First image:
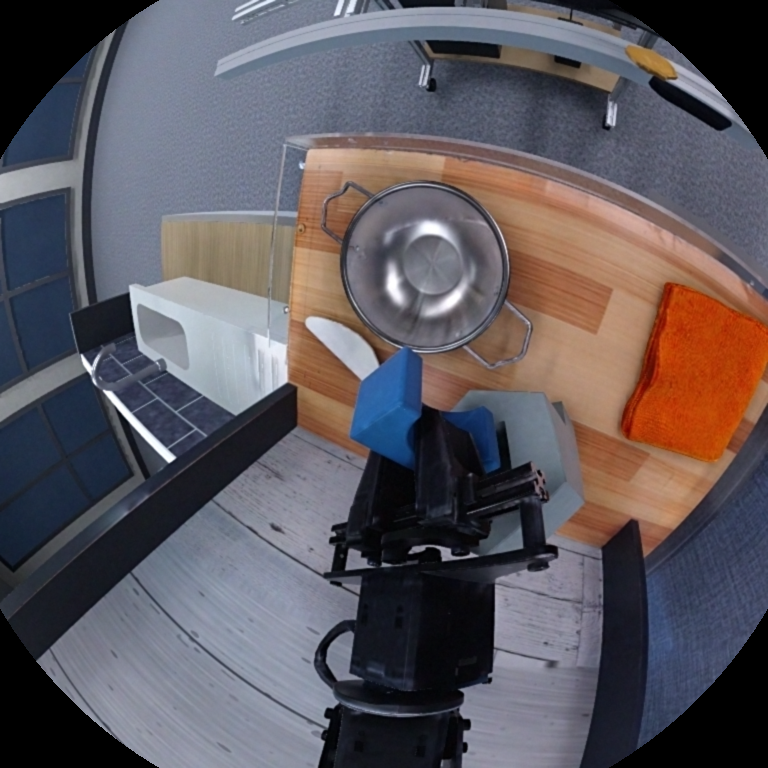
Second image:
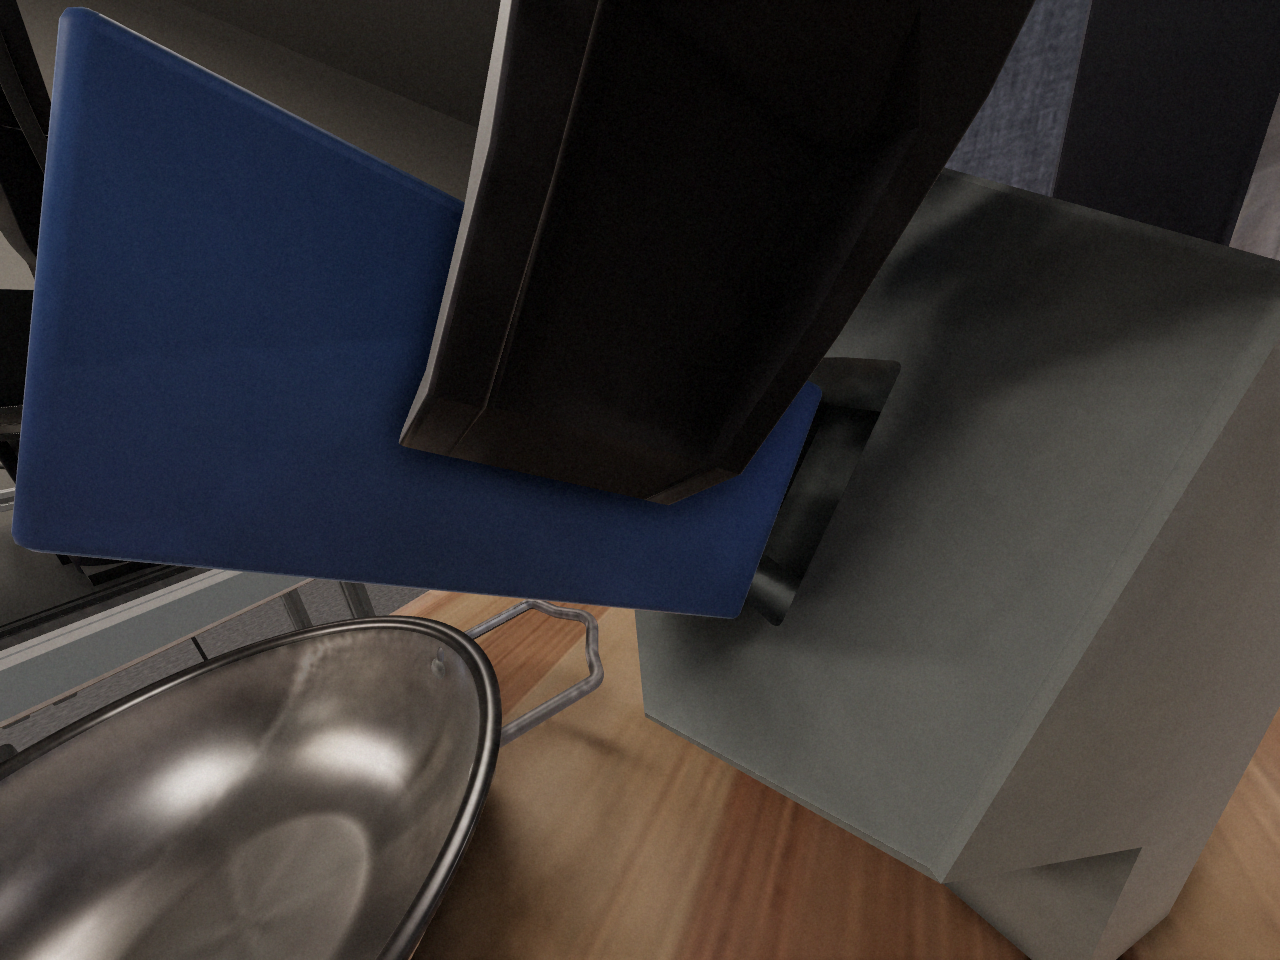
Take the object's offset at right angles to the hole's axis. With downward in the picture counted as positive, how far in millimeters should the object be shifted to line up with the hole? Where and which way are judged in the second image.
-3.9 mm
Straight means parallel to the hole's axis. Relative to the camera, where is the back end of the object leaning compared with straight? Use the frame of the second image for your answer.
Toward the camera
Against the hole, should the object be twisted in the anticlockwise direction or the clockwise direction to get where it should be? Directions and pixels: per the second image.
clockwise
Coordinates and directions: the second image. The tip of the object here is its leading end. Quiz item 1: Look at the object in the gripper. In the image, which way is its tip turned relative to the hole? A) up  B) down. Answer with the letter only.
A
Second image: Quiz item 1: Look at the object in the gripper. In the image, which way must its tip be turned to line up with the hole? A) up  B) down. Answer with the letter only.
B
